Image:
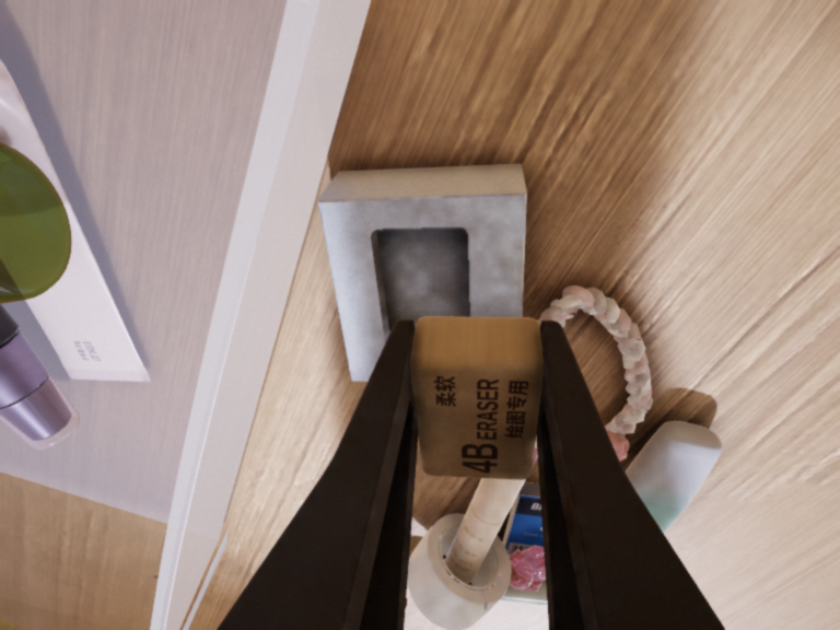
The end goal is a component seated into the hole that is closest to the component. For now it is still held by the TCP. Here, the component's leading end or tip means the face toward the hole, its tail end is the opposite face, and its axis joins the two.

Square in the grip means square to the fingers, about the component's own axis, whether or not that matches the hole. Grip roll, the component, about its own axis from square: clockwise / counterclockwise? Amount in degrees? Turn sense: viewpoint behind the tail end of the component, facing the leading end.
1° clockwise

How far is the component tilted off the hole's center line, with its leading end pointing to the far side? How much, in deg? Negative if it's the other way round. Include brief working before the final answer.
If it were straight, the component would be seen about 40° from end-on
It's seen about 48° from end-on
Its tail end leans 48 - 40 = 8° to the far side, so its leading end points to the near side
Answer: -8

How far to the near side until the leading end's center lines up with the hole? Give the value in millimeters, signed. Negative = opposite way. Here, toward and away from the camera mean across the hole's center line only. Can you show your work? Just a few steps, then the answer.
Leading end at (477, 378), hole at (423, 293)
Gap along the axis ≈ 36.3 mm
Pushed straight in, it lands at (478, 295)
Its miss has a component of 3.9 px to the near side
Scale that way ≈ 3.05 px/mm
Offset = 3.9 / 3.05 = 1.3 mm
Answer: -1.3
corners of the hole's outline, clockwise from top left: (369, 229), (467, 226), (471, 350), (386, 350)
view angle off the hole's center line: 31°
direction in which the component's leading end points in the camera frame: [0.10, -0.66, 0.74]
